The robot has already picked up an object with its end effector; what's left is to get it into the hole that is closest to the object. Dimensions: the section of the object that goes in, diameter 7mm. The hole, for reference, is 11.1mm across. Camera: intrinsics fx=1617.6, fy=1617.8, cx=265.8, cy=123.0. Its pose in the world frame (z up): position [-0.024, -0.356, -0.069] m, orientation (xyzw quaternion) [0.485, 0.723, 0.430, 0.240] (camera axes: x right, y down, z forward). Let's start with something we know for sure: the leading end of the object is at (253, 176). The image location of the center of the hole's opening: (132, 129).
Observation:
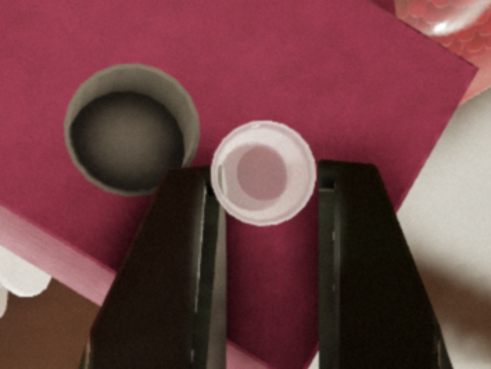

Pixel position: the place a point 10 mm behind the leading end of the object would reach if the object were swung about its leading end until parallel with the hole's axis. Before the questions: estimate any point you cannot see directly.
(270, 155)
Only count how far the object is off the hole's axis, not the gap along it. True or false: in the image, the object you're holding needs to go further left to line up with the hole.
True
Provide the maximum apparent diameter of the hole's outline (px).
127
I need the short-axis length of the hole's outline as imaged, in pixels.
122
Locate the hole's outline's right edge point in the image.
(195, 131)
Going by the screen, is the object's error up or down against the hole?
The error is down on the screen.
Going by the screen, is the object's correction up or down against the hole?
The correction is up on the screen.
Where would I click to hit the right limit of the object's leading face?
(288, 177)
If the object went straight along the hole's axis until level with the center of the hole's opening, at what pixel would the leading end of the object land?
(250, 180)
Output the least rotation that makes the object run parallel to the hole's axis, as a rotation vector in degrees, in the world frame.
[1, -9, -5]
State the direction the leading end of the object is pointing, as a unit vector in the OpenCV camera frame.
[-0.07, 0.06, 1.00]
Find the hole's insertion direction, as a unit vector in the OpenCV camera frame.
[-0.15, 0.21, 0.97]
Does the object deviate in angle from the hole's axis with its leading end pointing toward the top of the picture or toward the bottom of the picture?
Up
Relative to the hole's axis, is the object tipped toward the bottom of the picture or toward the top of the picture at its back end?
Down
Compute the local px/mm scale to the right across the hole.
11.3
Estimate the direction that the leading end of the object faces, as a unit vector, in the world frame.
[0.82, 0.33, -0.47]
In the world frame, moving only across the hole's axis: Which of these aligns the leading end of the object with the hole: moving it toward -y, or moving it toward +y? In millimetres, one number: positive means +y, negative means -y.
-10.5
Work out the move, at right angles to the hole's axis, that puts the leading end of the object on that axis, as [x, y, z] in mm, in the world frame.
[1.6, -10.5, -4.2]
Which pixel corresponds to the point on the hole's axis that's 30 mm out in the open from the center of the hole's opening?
(163, 42)
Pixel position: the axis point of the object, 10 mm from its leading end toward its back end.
(260, 174)
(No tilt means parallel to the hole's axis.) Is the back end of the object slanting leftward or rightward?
It slants leftward.
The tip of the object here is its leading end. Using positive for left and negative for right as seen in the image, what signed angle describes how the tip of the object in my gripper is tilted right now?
-5°
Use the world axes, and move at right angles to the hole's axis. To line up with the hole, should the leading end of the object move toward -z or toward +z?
-z
